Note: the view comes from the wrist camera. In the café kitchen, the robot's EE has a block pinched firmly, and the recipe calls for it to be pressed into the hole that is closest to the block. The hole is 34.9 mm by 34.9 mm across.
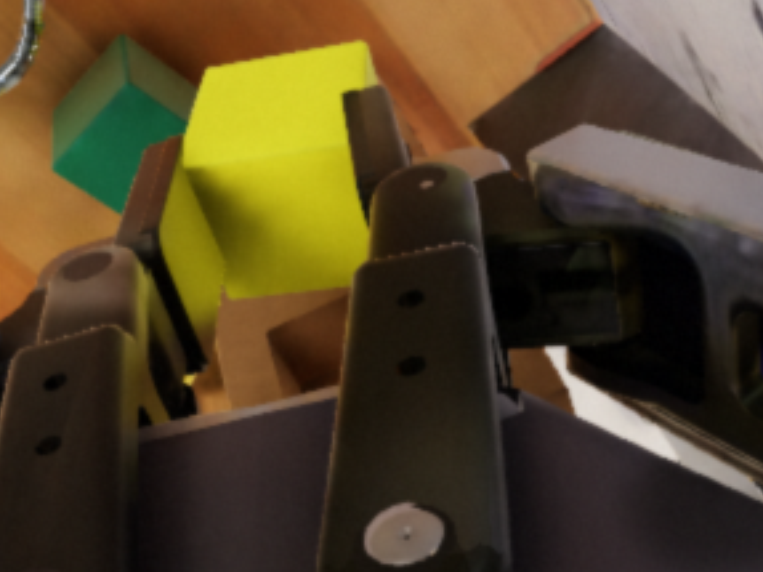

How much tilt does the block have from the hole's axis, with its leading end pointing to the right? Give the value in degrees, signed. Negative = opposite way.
-7

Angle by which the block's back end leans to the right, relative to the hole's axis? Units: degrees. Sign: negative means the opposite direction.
7

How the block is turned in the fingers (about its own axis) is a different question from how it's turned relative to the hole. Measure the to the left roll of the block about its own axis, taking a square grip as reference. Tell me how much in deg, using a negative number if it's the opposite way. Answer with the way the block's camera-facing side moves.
10

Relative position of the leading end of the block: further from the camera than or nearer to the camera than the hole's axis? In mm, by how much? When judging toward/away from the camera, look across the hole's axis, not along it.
Further, 14.4 mm

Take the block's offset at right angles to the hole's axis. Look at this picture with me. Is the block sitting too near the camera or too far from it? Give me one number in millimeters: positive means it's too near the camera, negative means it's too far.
-14.4 mm

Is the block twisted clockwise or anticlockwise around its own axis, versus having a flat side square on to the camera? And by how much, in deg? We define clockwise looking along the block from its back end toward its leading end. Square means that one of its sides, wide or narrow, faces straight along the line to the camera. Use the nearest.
Clockwise, 16 deg

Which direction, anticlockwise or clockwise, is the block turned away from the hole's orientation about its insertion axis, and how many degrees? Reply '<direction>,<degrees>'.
clockwise,18

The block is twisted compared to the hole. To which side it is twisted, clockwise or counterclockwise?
Clockwise
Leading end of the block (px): (318, 234)
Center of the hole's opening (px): (371, 355)
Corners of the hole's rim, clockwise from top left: (265, 331), (430, 255), (495, 381), (302, 467)
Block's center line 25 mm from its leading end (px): (281, 120)
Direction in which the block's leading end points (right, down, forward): [0.27, 0.79, 0.55]
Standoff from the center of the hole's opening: 18.5 mm
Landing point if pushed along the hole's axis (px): (353, 302)
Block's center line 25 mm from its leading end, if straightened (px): (262, 126)
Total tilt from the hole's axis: 7 deg
